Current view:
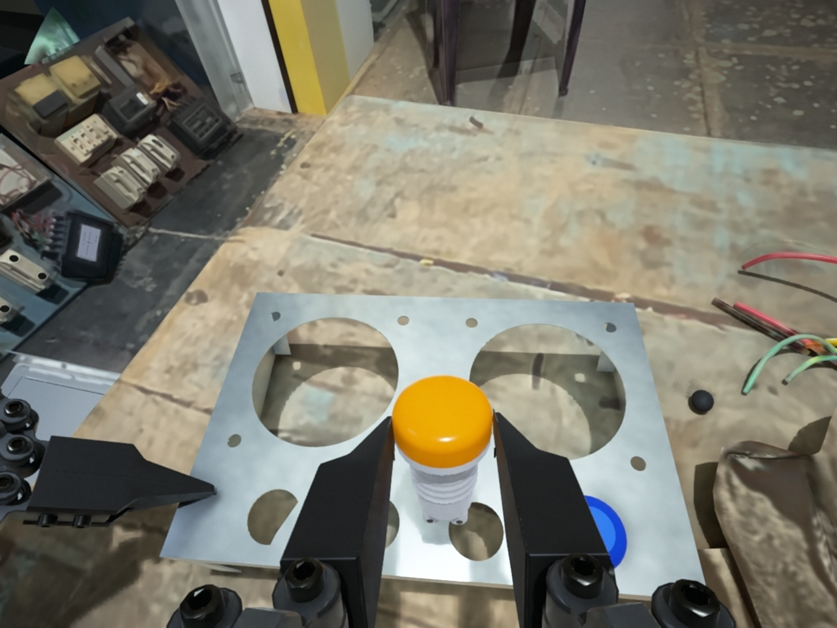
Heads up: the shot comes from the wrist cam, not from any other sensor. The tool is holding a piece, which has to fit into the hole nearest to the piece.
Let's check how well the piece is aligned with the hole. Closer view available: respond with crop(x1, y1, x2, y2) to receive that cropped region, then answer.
crop(340, 390, 560, 610)
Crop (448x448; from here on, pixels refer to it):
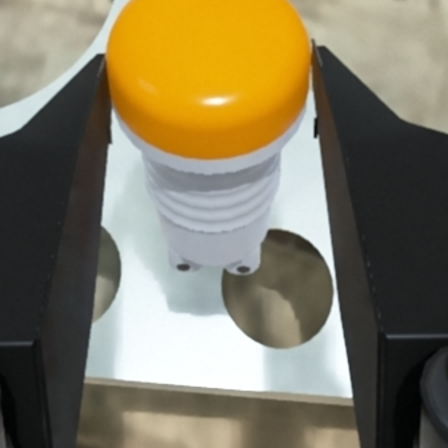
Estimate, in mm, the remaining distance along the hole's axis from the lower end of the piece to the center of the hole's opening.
Hard to tell when looking along the axis: about 22 to 43 mm. A look from the side would settle it.
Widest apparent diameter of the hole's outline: 123 px
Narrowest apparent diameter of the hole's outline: 111 px
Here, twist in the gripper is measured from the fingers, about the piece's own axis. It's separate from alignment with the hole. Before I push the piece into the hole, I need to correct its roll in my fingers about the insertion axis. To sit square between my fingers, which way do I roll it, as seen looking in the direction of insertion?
Counterclockwise
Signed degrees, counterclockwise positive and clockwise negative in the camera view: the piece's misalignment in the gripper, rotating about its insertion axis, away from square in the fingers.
-2.7°
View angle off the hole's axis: 12.8 degrees
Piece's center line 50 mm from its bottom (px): [206, 27]
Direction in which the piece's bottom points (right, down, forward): [0.05, 0.81, 0.58]
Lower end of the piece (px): [214, 244]
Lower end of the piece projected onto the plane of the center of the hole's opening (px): [215, 295]
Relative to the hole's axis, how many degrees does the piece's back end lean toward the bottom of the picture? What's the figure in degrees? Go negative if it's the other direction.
-17.0
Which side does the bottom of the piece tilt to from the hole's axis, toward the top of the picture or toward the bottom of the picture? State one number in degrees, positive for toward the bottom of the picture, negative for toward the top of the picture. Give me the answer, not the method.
17.0
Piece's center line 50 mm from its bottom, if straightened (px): [213, 130]
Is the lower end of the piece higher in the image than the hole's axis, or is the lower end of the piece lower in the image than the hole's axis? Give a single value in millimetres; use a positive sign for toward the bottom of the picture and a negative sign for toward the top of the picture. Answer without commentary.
1.5
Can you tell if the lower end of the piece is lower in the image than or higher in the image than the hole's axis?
Lower
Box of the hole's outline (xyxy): [221, 228, 334, 348]
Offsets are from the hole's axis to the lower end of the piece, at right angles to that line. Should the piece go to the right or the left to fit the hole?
It should go to the right.
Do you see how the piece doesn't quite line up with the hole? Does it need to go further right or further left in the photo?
It needs to go further right.
